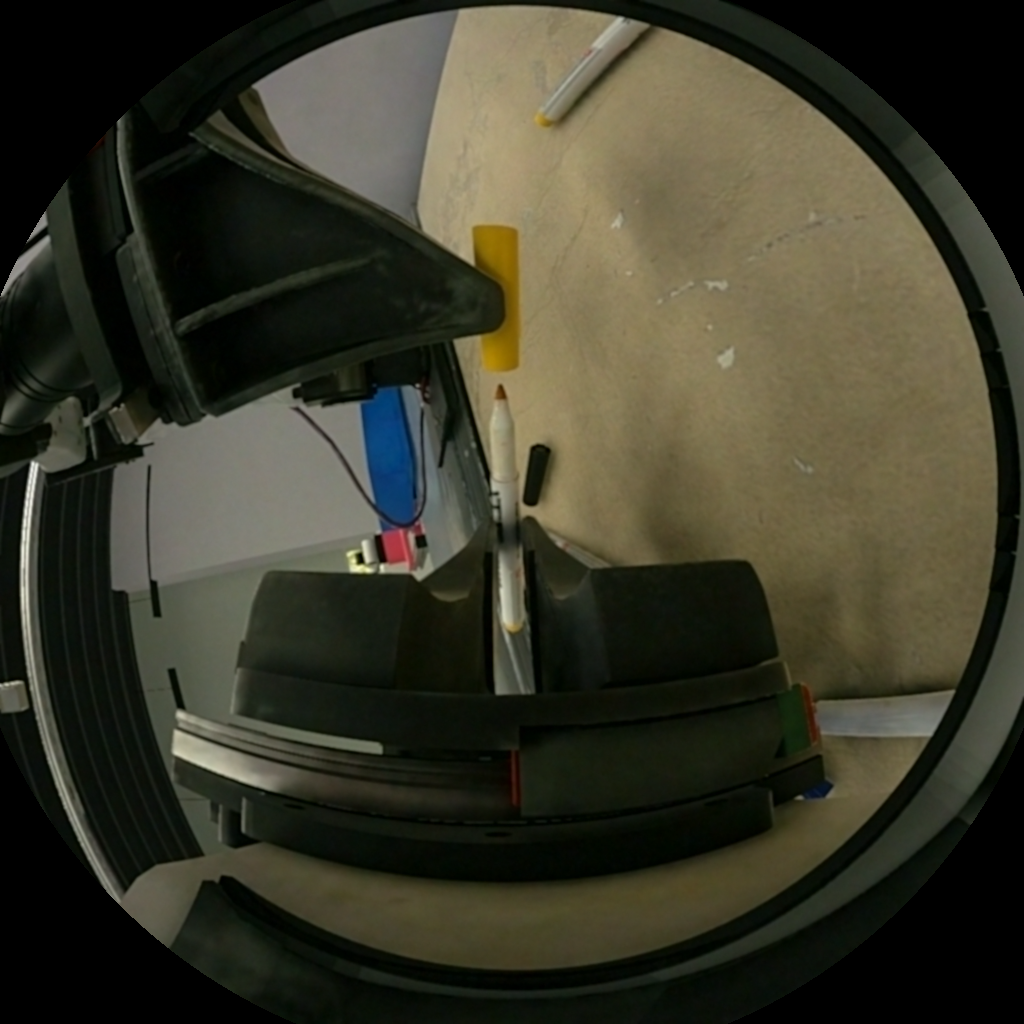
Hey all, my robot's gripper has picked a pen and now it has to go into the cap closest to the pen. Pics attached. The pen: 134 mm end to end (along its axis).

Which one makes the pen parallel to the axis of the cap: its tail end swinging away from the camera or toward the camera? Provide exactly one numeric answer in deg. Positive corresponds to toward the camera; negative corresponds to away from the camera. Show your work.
Leading end at (500, 384)
50 mm back along its center line: (507, 509)
If it were straight, that would be at (507, 510)
The difference has a component of 1.0 px away from the camera
At about 1.8 px/mm, that's 1.0 / 1.8 = 0.6 mm
Its tail end leans asin(0.6 / 50) = 1° that way, so its leading end points toward the camera
Answer: 1

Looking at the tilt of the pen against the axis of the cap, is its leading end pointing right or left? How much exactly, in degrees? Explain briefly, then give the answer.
Leading end at (500, 384)
50 mm back along its center line: (507, 509)
If it were straight, that would be at (507, 510)
The difference has a component of 0.3 px left
At about 2.7 px/mm, that's 0.3 / 2.7 = 0.1 mm
Its tail end leans asin(0.1 / 50) = 0° that way
Answer: 0°

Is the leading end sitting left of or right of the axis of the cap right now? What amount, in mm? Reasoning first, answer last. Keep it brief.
Leading end at (500, 384), cap at (501, 365)
Gap along the axis ≈ 4.9 mm
Pushed straight in, it lands at (499, 368)
Its miss has a component of 2.0 px left
Scale that way ≈ 3.45 px/mm
Offset = 2.0 / 3.45 = 0.6 mm
Answer: left, 0.6 mm

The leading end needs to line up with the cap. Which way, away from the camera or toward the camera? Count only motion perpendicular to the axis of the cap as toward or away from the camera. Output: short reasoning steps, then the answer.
Leading end at (500, 384), cap at (501, 365)
Gap along the axis ≈ 4.9 mm
Pushed straight in, it lands at (499, 368)
Its miss has a component of 2.7 px toward the camera
Scale that way ≈ 1.18 px/mm
Offset = 2.7 / 1.18 = 2.3 mm
Answer: away

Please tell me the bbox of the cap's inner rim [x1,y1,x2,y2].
[485, 360, 517, 371]

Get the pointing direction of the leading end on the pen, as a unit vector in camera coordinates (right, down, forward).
[-0.03, -0.73, -0.68]

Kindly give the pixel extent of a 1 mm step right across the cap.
3.4

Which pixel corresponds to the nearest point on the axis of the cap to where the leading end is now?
(502, 380)

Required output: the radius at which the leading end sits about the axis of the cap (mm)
2.4 mm
